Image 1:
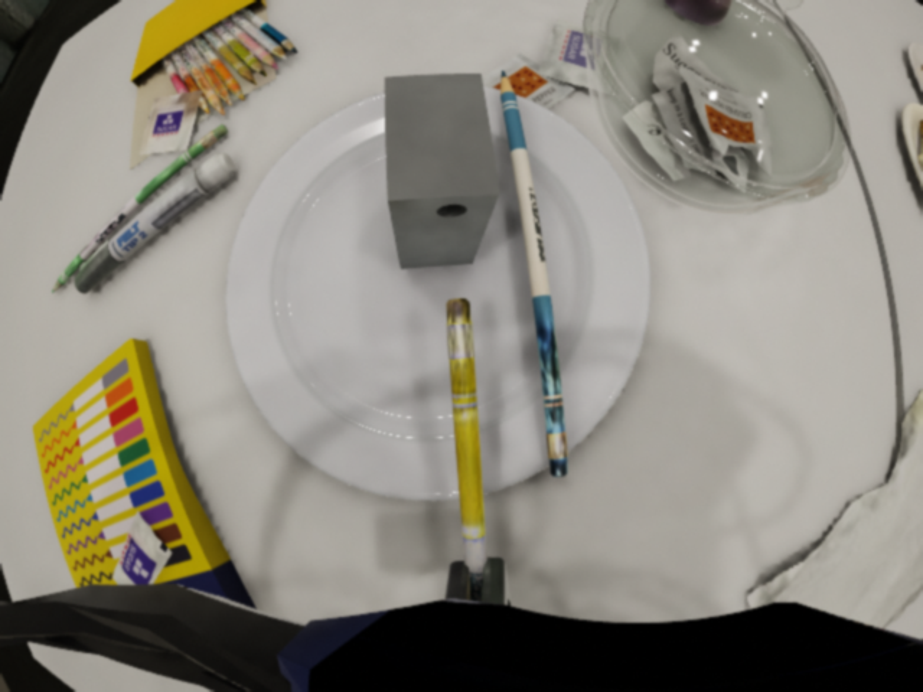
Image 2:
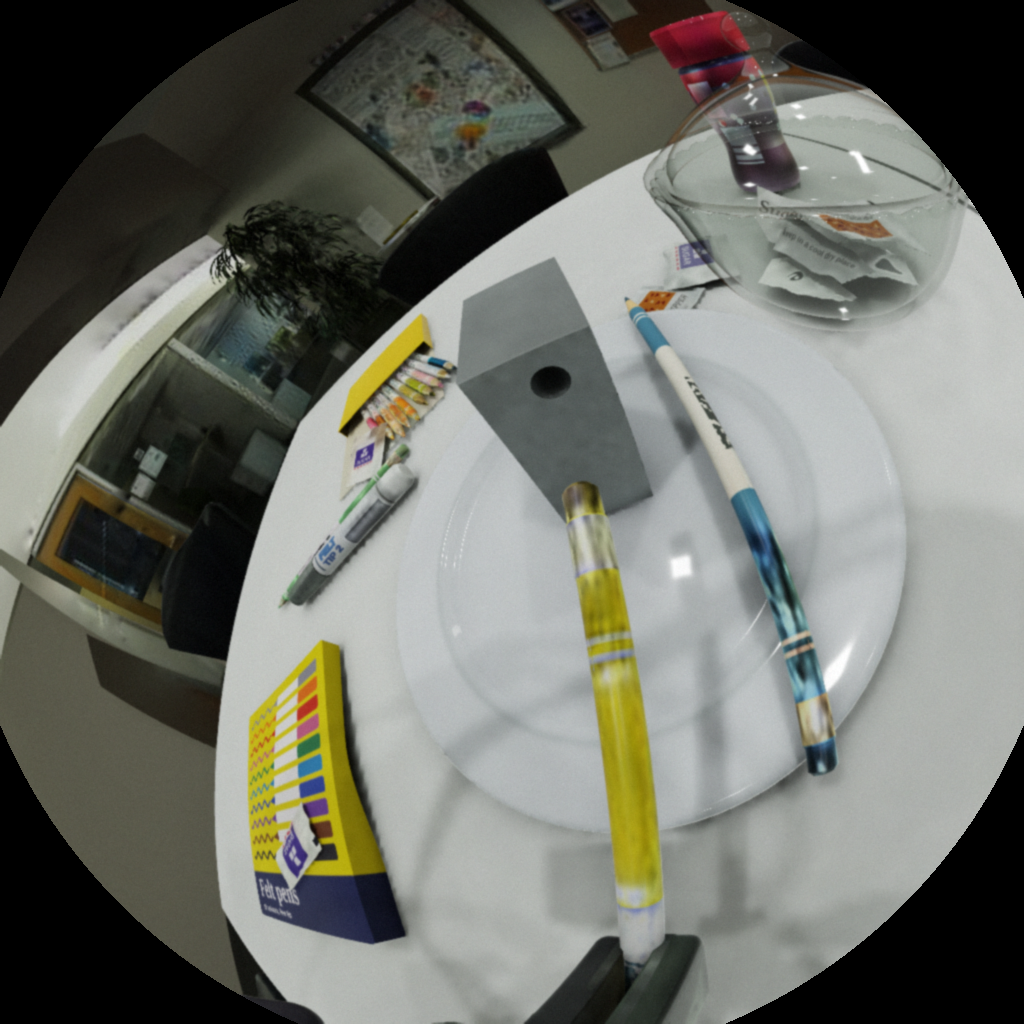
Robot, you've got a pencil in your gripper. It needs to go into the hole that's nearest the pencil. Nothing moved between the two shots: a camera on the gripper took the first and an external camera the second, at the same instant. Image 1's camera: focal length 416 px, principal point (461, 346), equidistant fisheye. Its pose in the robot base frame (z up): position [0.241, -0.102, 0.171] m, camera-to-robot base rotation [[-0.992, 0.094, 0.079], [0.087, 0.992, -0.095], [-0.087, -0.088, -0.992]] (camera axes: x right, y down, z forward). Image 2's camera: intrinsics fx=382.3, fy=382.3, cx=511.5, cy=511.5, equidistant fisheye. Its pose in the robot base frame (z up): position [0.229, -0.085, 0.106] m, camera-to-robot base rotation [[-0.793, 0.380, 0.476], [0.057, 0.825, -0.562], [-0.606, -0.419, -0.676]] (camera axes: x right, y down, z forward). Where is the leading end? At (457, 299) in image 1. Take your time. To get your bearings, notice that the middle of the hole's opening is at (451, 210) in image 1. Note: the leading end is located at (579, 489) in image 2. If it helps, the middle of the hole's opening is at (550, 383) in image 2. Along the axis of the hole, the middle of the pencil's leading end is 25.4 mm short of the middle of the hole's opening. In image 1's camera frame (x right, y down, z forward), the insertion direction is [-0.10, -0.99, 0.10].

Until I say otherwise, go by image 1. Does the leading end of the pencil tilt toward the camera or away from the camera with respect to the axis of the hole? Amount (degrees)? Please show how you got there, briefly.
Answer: Leading end at (457, 299)
50 mm back along its center line: (469, 468)
If it were straight, that would be at (474, 473)
The difference has a component of 3.9 px away from the camera
At about 0.69 px/mm, that's 3.9 / 0.69 = 5.7 mm
Its back end leans asin(5.7 / 50) = 7° that way, so its leading end points toward the camera
So: toward, 7°
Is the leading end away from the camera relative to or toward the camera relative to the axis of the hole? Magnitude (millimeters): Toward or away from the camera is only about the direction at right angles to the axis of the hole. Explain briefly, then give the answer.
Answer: Image 1: leading end at (457, 299), hole at (451, 210)
Image 2: leading end at (579, 489), hole at (550, 383)
Let g be the gap along the axis, d the offset away from image 1's camera, and s the offset to the right in image 1
s ≈ -0.8 mm
In image 1 it looks 25.4 mm out along the axis: 0.91 g + 0.41 d = 25.4
In image 2 it looks 19.6 mm out along the axis: 0.6 g + 0.75 d - 0.26 s = 19.6
Solving: g = 25.4 mm, d = 5.5 mm
So: away, 5.5 mm
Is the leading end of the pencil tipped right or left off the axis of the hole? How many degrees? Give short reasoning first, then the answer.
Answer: Leading end at (457, 299)
50 mm back along its center line: (469, 468)
If it were straight, that would be at (474, 473)
The difference has a component of 4.6 px left
At about 3.44 px/mm, that's 4.6 / 3.44 = 1.3 mm
Its back end leans asin(1.3 / 50) = 1° that way, so its leading end points right
So: right, 1°
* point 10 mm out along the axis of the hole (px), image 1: (454, 242)
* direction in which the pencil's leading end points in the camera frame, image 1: [-0.07, -1.00, -0.02]
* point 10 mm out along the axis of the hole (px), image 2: (557, 412)
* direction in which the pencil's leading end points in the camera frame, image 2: [-0.10, -0.88, 0.47]
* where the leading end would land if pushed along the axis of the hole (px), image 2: (559, 400)
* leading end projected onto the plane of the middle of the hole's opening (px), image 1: (449, 218)
